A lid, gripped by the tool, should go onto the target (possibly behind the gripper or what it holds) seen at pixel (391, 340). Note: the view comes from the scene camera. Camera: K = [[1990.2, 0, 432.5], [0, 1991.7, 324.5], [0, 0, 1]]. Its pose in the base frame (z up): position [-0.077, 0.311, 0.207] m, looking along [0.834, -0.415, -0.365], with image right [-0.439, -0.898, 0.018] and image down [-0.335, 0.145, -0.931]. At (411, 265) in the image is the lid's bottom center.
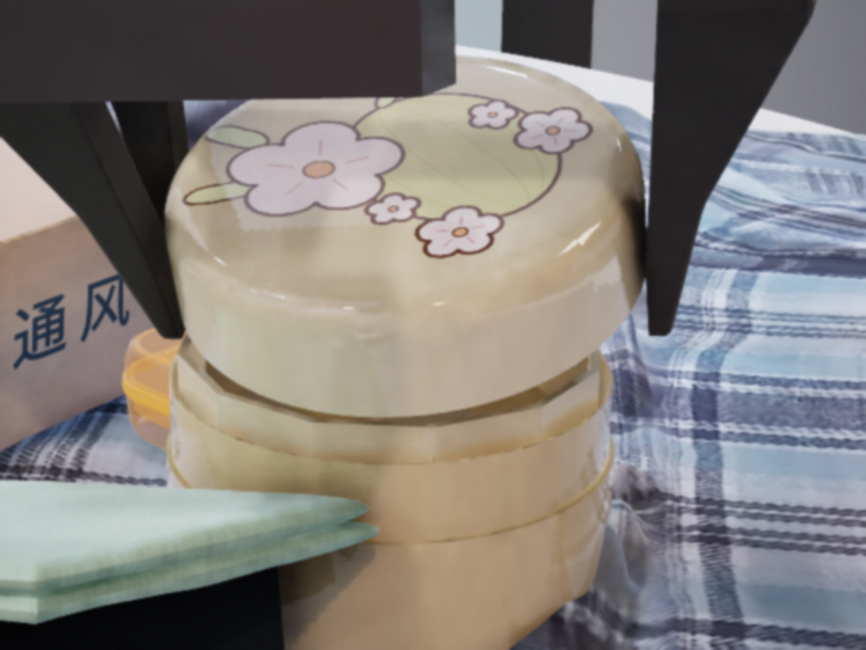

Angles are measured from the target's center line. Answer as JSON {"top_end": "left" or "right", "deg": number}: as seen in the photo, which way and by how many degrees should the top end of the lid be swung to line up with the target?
{"top_end": "right", "deg": 6}
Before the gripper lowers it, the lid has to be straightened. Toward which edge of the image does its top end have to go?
Right
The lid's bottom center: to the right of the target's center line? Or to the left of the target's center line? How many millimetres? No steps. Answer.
right, 3 mm
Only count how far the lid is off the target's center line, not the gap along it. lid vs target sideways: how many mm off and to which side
3 mm, right
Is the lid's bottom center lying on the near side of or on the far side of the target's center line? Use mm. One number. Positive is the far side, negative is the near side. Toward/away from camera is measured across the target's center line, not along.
+1
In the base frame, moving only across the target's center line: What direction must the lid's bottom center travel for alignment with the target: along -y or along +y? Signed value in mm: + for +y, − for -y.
+3
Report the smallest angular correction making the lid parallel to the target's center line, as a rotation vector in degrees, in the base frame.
[13, 12, 0]
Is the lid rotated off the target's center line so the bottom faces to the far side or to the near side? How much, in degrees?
far side, 16°
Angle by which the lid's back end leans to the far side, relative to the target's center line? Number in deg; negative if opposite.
-16
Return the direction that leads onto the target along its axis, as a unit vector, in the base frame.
[0.00, 0.00, -1.00]
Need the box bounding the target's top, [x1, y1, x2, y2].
[179, 268, 601, 427]
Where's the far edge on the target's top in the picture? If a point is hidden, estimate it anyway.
(393, 268)
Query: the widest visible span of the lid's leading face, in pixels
469 px
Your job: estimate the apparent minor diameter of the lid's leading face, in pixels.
274 px
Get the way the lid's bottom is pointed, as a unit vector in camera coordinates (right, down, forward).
[0.09, 0.79, 0.60]
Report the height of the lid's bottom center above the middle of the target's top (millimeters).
13 mm
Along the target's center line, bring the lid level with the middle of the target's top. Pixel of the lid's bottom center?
(410, 339)
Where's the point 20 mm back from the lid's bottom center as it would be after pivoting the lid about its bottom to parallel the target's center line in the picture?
(413, 144)
